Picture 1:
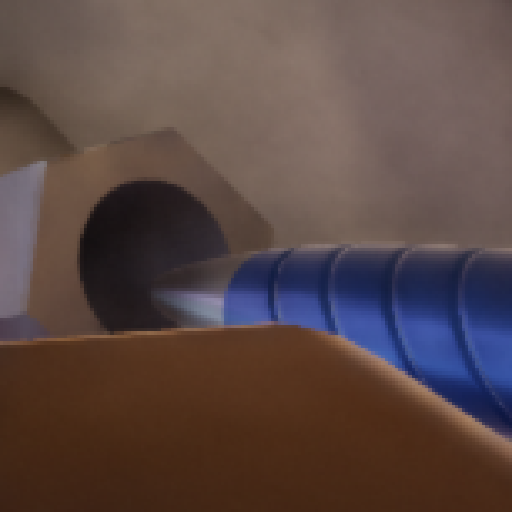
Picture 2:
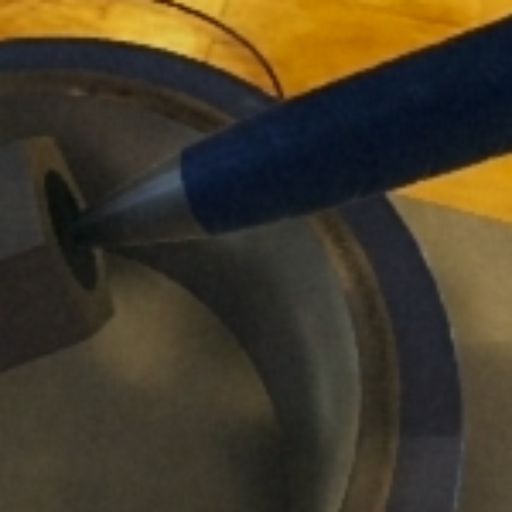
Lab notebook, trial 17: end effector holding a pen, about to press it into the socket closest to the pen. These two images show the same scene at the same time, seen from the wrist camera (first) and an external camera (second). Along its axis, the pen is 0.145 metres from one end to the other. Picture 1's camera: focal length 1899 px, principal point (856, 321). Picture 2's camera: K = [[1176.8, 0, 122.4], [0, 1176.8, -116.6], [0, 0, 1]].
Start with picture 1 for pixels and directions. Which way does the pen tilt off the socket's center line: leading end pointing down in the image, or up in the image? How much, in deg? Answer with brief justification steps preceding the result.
Leading end at (166, 291)
30 mm back along its center line: (425, 332)
If it were straight, that would be at (431, 217)
The difference has a component of 107.4 px down in the image
At about 15.65 px/mm, that's 107.4 / 15.65 = 6.9 mm
Its tail end leans asin(6.9 / 30) = 13° that way, so its leading end points up in the image
So: up, 13°

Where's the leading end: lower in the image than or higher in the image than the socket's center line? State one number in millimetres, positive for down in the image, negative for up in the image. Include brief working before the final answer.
Leading end at (166, 291), socket at (158, 267)
Gap along the axis ≈ 0.8 mm
Pushed straight in, it lands at (160, 293)
Its miss has a component of 25.9 px down in the image
Scale that way ≈ 13.62 px/mm
Offset = 25.9 / 13.62 = 1.9 mm
So: 1.9

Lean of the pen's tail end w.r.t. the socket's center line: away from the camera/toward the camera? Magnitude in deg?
toward, 5°

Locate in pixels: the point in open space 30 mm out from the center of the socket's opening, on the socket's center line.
(420, 190)

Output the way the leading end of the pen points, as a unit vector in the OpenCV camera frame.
[-0.78, -0.10, 0.62]

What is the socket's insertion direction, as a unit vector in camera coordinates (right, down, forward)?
[-0.79, 0.15, 0.60]

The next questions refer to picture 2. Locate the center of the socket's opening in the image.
(71, 229)

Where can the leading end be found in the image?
(76, 233)

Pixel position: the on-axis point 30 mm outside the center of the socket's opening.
(353, 119)

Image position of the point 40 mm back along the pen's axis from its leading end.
(466, 99)

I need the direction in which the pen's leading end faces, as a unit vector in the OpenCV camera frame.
[-0.86, 0.39, 0.34]

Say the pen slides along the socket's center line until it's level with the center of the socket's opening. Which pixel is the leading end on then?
(68, 236)
